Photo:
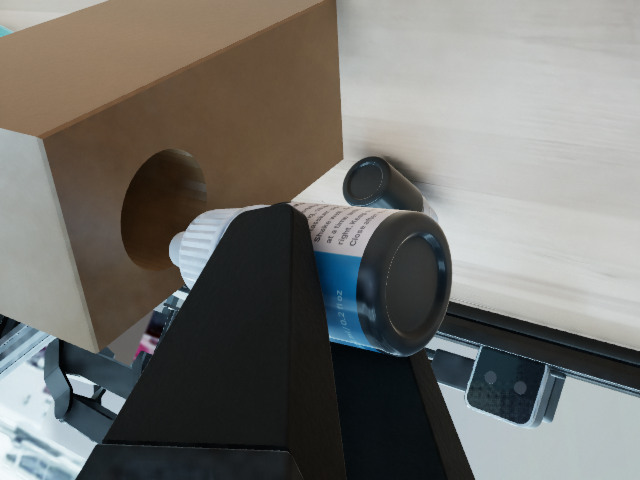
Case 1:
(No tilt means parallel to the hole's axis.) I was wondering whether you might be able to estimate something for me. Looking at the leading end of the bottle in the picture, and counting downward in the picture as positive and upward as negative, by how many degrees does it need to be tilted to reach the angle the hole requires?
-6°
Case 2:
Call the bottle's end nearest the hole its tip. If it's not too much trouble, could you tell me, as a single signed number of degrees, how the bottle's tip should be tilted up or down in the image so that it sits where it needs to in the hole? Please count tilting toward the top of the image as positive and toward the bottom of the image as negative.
+6°
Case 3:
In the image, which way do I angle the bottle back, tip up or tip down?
Tip up
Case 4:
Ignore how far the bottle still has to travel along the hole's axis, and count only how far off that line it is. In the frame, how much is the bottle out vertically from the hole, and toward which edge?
6 mm, toward the bottom edge
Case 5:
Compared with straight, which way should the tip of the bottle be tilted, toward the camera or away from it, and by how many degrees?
Toward the camera, 12°
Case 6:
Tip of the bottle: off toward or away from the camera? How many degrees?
Away, 12°
